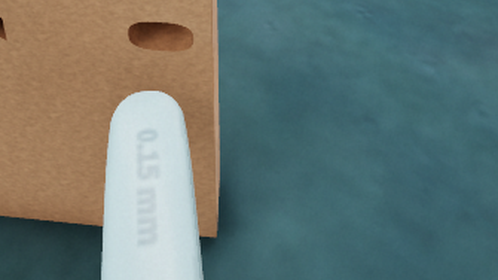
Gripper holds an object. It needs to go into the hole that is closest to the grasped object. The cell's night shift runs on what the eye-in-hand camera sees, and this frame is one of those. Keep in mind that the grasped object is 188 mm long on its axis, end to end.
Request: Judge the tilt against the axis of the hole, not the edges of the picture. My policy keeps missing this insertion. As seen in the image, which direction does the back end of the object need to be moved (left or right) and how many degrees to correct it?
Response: Left, 10 degrees
